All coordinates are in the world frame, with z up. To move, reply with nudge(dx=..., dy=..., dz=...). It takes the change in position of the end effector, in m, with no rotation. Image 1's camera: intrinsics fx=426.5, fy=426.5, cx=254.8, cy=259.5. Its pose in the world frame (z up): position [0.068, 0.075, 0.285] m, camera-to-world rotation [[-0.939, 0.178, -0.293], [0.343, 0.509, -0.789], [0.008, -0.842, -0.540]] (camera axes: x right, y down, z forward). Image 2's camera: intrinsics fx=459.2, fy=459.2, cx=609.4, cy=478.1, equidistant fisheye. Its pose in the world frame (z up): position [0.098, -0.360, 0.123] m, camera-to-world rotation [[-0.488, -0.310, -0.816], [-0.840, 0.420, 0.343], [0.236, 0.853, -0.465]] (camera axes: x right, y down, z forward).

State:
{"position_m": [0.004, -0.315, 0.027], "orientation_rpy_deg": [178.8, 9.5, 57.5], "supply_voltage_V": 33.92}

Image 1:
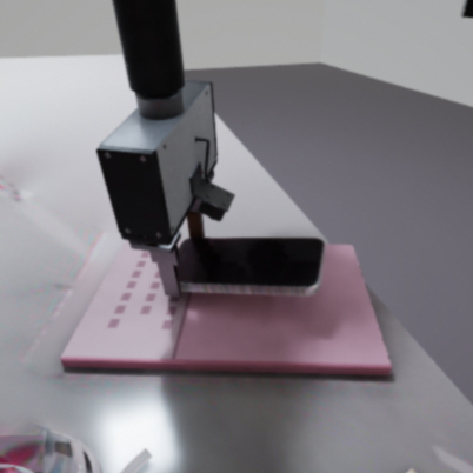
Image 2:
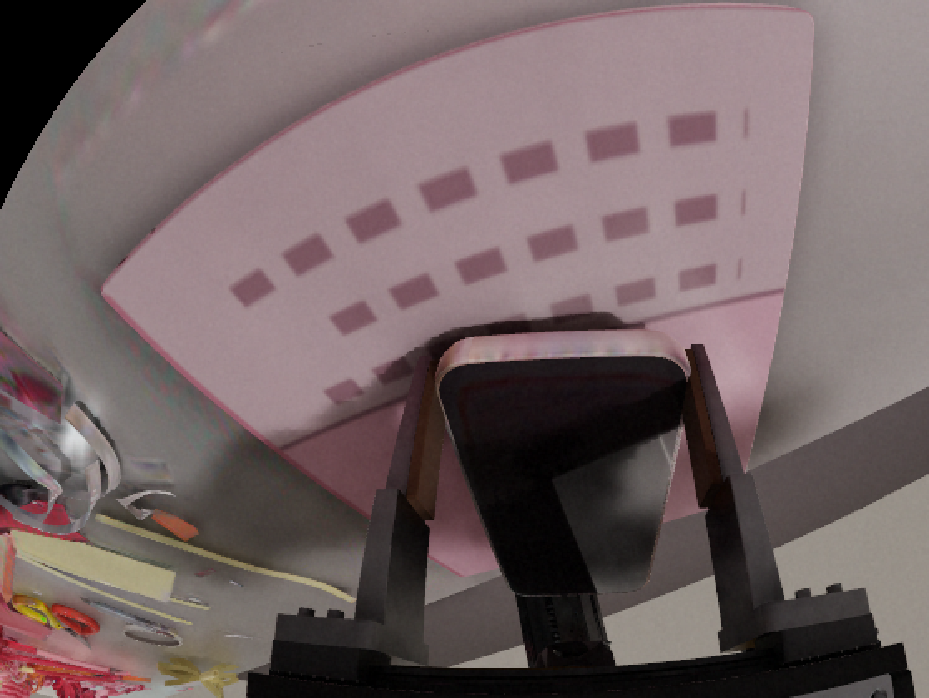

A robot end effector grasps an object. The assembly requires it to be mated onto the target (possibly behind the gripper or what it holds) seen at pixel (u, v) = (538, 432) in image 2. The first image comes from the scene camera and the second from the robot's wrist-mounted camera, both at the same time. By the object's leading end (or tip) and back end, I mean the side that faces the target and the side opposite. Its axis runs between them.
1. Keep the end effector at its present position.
nudge(dx=0.000, dy=0.000, dz=0.000)
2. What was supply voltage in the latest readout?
33.92 V
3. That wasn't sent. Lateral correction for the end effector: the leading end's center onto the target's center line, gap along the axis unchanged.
nudge(dx=0.015, dy=0.001, dz=0.000)
